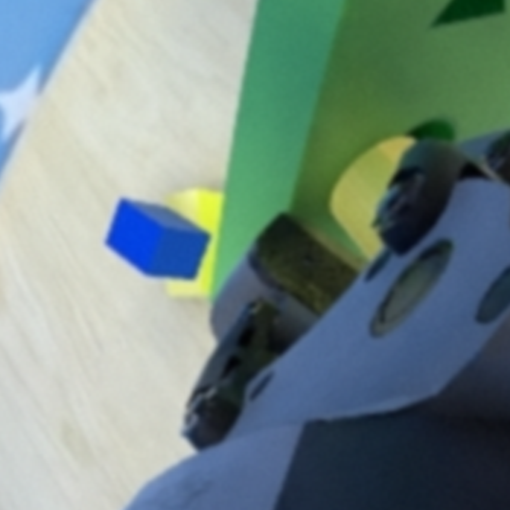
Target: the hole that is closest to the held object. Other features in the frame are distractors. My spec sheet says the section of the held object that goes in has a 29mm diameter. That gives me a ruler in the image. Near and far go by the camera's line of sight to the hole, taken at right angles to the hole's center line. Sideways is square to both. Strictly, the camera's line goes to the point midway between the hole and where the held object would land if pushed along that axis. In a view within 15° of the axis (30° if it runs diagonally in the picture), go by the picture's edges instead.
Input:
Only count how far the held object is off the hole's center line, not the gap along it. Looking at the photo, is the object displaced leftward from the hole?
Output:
Yes

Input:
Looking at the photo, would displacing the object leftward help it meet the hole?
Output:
No

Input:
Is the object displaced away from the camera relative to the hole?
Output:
No

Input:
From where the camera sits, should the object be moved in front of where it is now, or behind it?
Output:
behind
